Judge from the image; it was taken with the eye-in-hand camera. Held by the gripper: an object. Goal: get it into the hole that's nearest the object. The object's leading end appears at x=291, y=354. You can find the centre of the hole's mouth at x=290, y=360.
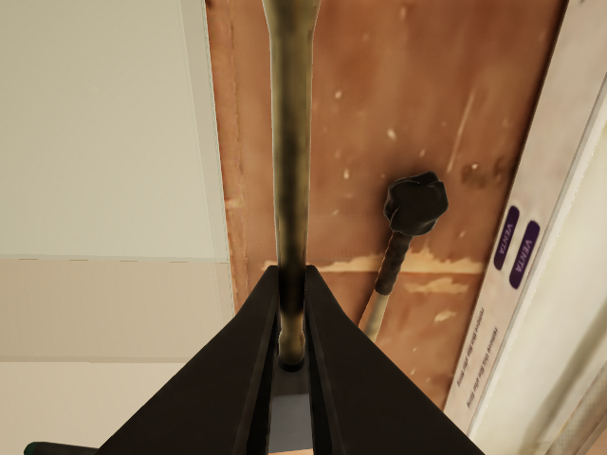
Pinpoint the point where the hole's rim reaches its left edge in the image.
x=277, y=357

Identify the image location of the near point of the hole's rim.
x=288, y=372

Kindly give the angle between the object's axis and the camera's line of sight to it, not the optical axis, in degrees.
36

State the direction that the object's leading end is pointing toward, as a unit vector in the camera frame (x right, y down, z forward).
[-0.02, 0.84, 0.54]

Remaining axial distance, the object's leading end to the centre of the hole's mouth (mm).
2.7 mm

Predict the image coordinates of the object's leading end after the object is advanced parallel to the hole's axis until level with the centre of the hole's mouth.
x=291, y=359

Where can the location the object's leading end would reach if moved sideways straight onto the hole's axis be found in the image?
x=291, y=355

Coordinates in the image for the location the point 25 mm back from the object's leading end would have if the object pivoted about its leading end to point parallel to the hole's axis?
x=299, y=307

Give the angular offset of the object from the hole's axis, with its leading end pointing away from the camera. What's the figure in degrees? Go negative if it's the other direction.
4

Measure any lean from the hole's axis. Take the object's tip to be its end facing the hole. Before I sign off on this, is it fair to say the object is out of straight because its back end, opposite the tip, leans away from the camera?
No

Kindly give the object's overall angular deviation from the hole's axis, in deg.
7
